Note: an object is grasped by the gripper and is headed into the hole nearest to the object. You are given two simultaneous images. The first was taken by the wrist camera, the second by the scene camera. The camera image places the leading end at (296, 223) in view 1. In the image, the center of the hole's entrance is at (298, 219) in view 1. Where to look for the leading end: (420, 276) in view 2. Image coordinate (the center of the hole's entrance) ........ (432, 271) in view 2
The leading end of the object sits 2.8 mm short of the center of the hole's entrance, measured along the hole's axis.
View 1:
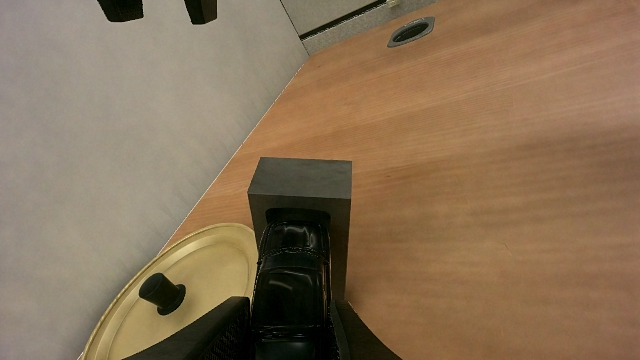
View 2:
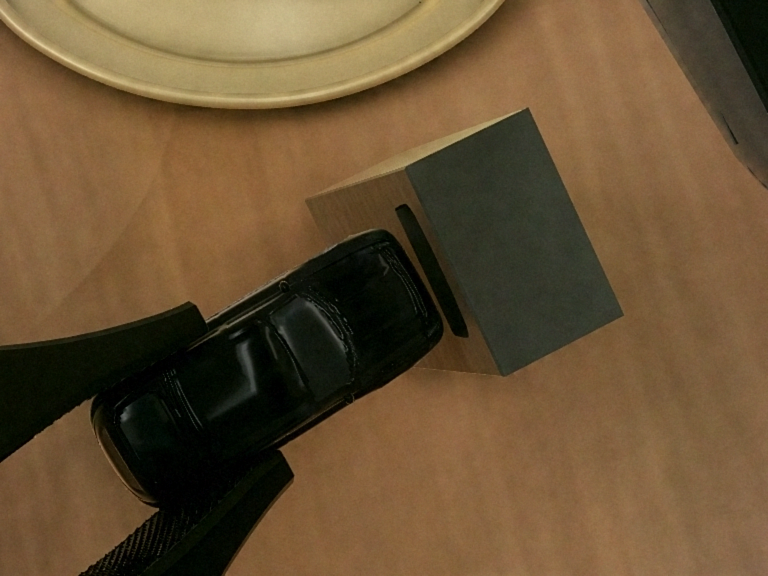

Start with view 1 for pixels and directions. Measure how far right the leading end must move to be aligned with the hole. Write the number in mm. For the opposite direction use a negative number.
0.2
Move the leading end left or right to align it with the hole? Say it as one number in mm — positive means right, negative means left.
0.2
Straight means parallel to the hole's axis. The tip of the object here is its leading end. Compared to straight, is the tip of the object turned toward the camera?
Yes
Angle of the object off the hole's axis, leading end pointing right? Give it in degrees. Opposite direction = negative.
-6
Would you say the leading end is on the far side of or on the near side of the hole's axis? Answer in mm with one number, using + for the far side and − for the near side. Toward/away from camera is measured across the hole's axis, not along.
-0.4
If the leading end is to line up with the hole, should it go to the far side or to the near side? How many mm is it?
Far side, 0.4 mm
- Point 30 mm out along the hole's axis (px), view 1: (287, 276)
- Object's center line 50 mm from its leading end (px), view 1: (289, 344)
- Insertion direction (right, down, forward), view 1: [0.08, -0.62, 0.78]
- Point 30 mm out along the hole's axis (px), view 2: (295, 339)
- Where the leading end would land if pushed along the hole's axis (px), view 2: (433, 270)
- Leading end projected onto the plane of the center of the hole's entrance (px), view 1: (297, 218)
